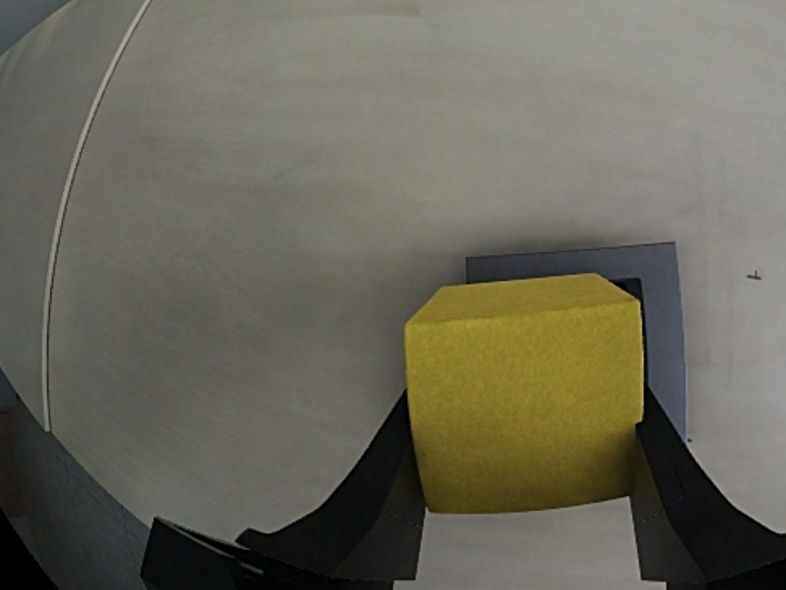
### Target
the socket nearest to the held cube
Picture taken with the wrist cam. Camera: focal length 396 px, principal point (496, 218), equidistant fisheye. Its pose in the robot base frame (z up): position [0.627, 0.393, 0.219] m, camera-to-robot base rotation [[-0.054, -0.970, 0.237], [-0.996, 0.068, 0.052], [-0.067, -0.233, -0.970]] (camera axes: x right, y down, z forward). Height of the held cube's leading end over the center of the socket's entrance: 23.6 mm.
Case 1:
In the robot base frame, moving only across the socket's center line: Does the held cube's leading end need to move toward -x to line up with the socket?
yes
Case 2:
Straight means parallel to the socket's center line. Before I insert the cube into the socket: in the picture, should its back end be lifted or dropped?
Lifted
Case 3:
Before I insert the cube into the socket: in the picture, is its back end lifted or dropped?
Dropped
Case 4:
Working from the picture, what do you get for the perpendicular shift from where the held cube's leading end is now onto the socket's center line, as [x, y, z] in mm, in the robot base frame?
[-4.1, -24.1, 0.0]
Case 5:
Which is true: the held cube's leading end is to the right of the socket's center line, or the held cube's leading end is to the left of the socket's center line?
left
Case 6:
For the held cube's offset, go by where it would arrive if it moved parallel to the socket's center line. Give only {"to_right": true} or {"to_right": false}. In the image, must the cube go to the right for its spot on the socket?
{"to_right": true}
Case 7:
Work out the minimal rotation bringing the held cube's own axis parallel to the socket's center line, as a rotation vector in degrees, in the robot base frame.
[0, 13, 0]
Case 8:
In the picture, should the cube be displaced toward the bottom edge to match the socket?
Yes
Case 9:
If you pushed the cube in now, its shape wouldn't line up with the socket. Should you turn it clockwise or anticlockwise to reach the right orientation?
Turn it clockwise.
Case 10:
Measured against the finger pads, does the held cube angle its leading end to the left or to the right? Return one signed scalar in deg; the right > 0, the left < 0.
-3
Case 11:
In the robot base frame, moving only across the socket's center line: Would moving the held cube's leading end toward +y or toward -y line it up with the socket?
-y
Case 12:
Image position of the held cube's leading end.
(524, 354)
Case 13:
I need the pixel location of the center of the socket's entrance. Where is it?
(577, 353)
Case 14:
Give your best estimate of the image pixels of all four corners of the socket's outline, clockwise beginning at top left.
(499, 287), (641, 276), (649, 413), (507, 427)
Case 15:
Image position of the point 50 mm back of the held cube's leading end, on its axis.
(528, 412)
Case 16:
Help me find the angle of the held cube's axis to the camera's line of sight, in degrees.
19°
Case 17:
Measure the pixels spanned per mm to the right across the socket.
2.2
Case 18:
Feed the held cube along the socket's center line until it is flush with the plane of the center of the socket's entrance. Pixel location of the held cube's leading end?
(524, 349)
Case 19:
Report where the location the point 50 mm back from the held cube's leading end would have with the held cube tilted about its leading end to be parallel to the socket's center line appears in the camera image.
(524, 374)
